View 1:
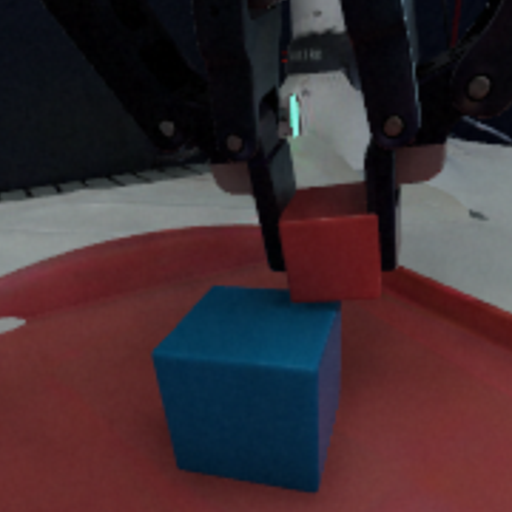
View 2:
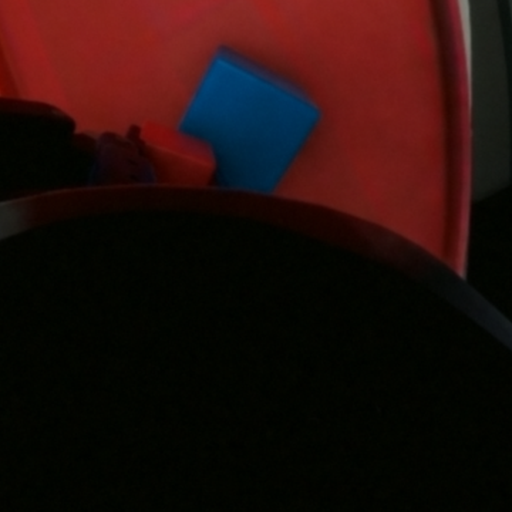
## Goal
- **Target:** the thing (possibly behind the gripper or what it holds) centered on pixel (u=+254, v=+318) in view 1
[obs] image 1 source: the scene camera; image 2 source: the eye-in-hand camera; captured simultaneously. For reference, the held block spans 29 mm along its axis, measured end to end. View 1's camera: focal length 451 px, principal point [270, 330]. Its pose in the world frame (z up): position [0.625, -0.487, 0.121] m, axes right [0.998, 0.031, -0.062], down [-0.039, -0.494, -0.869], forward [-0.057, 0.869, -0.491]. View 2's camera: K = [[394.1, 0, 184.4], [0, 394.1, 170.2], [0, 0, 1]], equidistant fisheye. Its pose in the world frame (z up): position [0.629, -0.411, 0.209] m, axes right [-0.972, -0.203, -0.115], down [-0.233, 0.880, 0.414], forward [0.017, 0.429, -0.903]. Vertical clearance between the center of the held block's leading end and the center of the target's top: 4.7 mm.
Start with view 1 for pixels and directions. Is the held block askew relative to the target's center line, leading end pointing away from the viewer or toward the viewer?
Away

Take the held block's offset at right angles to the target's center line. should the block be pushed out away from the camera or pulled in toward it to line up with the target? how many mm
pulled in toward the camera, 17.4 mm

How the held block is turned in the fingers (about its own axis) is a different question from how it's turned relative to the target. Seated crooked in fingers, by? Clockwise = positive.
-8°

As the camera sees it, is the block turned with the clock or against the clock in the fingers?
against

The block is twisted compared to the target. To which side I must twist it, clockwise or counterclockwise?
Clockwise

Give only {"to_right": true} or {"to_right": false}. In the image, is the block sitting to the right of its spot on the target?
{"to_right": true}

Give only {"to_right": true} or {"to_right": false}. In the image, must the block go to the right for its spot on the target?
{"to_right": false}

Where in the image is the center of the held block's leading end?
[337, 280]

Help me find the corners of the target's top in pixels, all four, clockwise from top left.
[212, 283], [341, 291], [315, 368], [148, 351]

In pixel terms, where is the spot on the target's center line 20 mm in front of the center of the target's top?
[249, 260]

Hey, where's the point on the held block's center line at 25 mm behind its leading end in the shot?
[330, 212]

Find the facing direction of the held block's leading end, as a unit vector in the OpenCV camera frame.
[0.17, 0.80, 0.58]

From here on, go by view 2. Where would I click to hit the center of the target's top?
[242, 136]

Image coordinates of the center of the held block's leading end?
[167, 162]

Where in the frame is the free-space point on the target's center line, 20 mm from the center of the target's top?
[243, 154]

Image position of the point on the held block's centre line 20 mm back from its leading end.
[165, 178]

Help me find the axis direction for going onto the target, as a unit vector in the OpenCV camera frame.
[0.11, -0.41, 0.90]

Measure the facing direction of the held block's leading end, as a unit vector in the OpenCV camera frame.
[-0.01, -0.33, 0.94]

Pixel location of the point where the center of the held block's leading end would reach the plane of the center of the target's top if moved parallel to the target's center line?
[168, 157]

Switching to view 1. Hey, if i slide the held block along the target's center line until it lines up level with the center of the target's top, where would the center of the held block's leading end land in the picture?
[336, 292]

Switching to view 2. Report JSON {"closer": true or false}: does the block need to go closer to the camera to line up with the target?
{"closer": true}

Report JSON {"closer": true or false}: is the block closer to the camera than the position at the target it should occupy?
{"closer": false}
